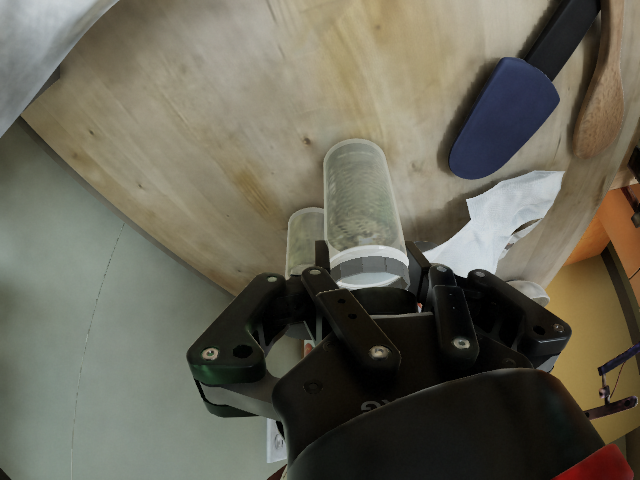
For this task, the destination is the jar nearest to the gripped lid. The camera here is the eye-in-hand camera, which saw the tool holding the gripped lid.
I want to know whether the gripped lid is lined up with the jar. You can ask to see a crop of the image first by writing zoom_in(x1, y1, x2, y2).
zoom_in(290, 210, 440, 360)
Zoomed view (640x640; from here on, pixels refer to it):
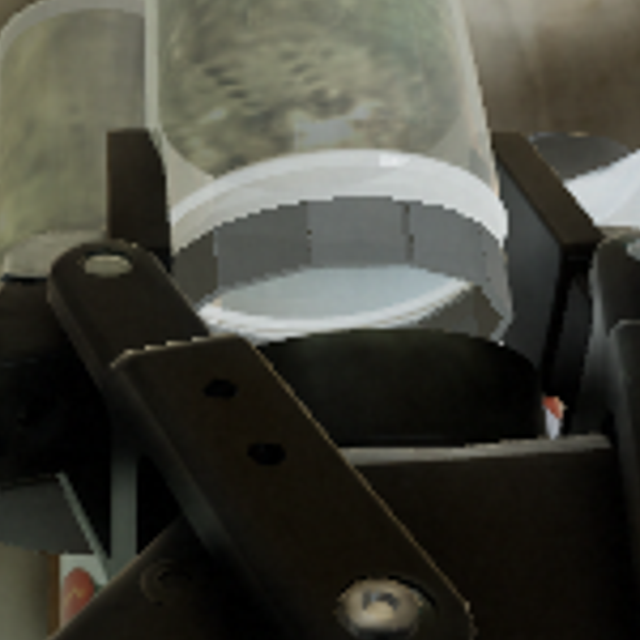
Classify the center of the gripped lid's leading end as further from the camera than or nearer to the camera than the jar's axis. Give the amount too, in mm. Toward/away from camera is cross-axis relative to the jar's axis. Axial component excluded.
3.7 mm further
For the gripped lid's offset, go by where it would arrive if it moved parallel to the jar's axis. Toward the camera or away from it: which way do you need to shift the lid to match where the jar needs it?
Toward
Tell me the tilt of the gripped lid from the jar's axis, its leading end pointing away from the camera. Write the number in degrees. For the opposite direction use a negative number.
1
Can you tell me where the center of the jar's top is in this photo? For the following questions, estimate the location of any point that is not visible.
[336, 344]
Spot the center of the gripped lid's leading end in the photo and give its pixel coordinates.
[341, 415]
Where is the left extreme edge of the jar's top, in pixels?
[161, 363]
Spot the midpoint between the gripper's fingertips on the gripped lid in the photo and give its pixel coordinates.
[311, 188]
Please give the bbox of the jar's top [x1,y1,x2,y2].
[163, 261, 508, 408]
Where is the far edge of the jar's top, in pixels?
[342, 406]
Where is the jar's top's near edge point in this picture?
[327, 263]
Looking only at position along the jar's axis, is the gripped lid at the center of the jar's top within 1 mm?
No
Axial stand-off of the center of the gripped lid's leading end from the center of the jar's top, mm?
8.2 mm
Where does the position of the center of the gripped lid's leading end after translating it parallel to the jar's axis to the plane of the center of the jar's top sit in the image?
[335, 356]
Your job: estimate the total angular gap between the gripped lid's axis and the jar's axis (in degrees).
1
